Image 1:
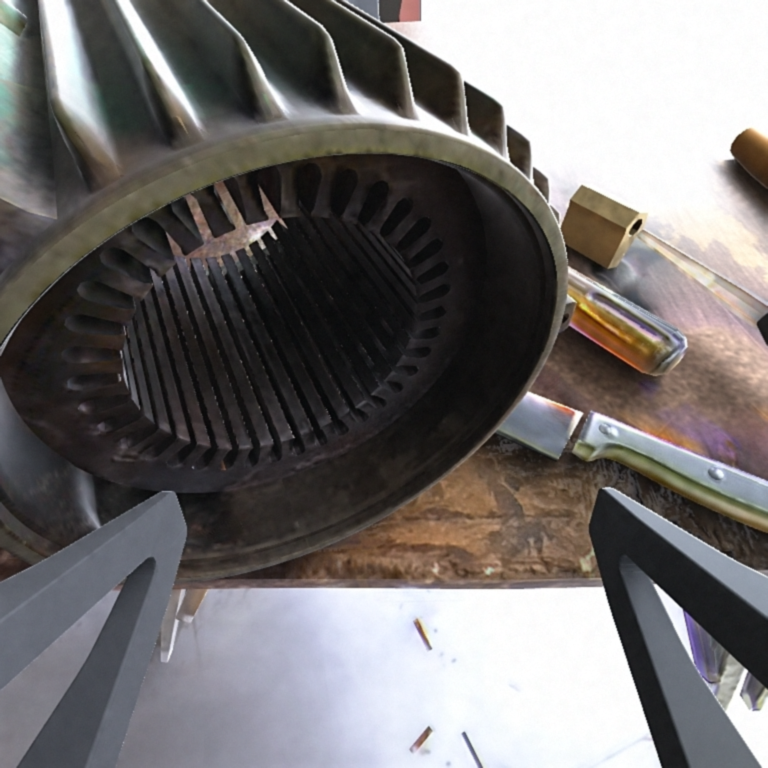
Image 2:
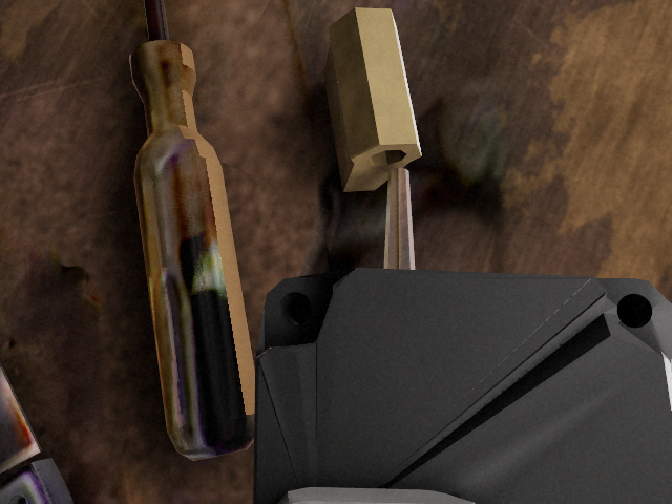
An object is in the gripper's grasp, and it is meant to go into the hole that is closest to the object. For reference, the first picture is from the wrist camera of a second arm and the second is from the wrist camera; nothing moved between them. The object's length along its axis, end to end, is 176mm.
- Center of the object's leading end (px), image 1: [641, 233]
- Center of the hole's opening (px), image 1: [635, 227]
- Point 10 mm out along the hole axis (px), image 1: [649, 235]
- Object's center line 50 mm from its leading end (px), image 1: [707, 278]
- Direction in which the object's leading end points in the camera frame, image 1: [-0.43, -0.70, 0.58]
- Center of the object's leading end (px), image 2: [398, 171]
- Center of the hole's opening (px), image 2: [386, 158]
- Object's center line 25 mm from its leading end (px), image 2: [399, 253]
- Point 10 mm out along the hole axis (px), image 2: [392, 189]
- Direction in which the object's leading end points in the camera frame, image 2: [0.02, -0.98, 0.21]
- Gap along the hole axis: 3.4 mm
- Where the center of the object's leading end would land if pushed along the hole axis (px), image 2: [396, 160]
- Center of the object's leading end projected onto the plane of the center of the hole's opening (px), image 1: [636, 230]
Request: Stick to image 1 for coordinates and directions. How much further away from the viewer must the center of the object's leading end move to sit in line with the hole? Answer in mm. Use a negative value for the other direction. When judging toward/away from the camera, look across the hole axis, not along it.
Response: -4.4
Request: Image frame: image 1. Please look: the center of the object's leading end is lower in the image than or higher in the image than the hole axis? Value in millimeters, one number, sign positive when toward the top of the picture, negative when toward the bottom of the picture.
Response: -1.3
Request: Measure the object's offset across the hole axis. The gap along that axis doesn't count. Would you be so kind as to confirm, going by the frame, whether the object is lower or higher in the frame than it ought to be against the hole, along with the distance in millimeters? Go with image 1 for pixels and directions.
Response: Lower, 1.3 mm
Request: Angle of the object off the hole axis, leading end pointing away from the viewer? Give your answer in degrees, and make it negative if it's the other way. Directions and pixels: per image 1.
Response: 8
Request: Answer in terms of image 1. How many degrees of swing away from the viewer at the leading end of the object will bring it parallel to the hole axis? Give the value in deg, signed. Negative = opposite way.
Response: -8
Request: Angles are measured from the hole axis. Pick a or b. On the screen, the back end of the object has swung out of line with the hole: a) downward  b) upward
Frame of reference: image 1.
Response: a
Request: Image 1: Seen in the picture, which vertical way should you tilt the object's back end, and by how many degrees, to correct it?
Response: Up, 6°
